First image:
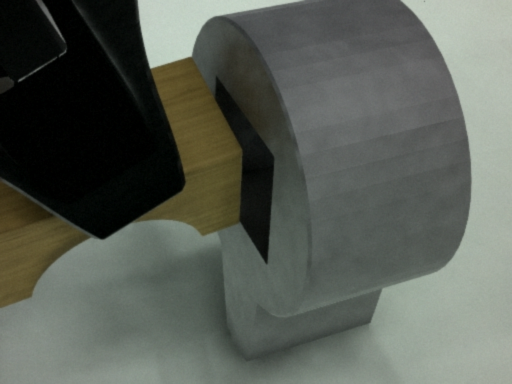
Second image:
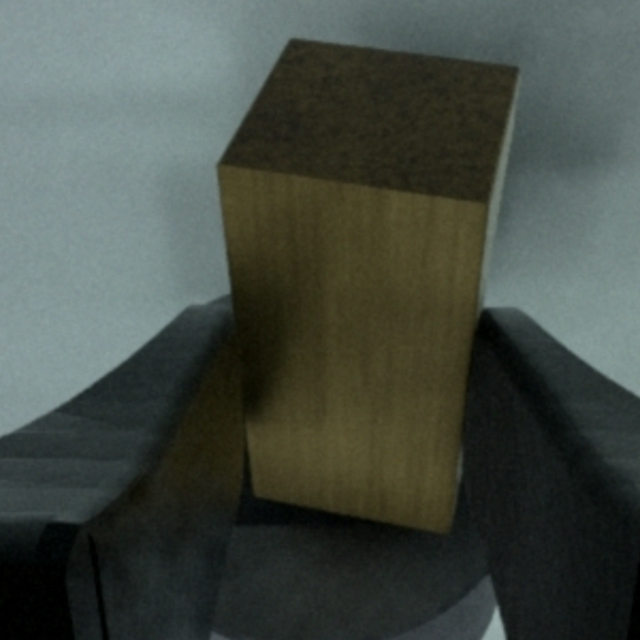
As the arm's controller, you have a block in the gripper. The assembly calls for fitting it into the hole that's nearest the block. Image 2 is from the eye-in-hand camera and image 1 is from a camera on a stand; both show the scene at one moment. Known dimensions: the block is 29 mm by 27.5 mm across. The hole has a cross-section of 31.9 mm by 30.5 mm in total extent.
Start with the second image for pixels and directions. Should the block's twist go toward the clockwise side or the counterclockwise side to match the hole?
counterclockwise
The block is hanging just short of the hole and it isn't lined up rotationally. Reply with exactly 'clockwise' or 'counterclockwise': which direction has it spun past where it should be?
clockwise
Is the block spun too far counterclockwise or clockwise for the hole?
Clockwise
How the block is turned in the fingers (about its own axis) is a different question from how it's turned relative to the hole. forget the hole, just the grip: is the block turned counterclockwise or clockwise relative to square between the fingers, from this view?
clockwise
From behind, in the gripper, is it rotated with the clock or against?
with
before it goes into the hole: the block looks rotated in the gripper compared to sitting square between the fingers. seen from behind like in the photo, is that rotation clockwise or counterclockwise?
clockwise
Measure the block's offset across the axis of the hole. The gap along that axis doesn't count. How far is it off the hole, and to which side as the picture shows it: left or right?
8.5 mm to the right
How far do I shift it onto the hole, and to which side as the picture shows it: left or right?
8.5 mm to the left
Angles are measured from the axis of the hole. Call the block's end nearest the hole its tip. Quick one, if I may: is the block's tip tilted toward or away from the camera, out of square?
Toward
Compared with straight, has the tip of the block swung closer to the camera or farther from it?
closer
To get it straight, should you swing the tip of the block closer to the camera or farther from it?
farther
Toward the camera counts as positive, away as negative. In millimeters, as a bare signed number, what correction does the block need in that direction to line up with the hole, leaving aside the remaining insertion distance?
-2.6
